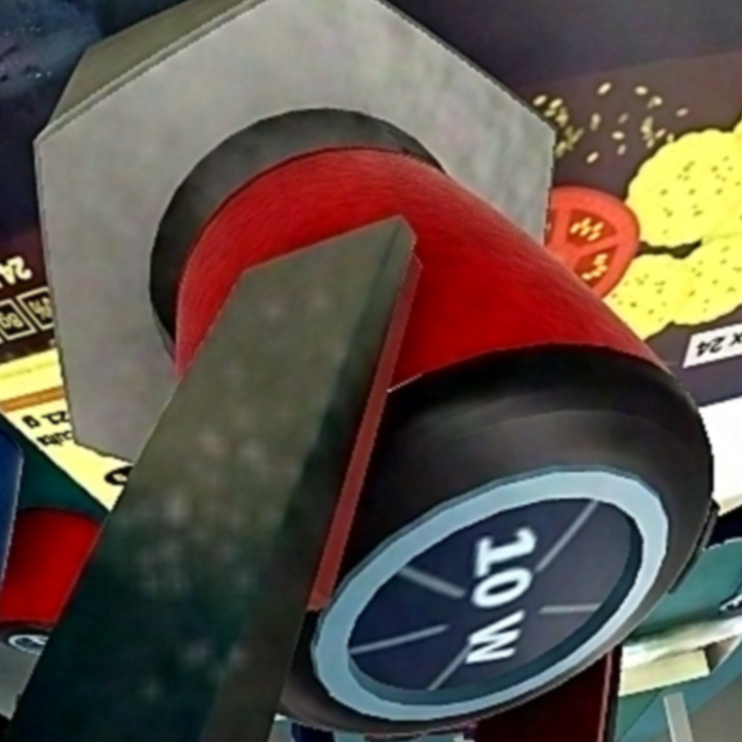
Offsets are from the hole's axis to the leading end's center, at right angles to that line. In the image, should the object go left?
Yes
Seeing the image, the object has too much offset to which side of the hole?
The right
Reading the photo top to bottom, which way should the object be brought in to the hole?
Toward the top
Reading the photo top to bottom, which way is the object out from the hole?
Toward the bottom
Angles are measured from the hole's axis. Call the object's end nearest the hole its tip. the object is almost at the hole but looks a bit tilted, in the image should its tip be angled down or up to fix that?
its tip should be angled down.
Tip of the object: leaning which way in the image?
Right
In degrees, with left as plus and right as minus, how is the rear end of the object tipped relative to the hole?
+4°
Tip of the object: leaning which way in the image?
Right
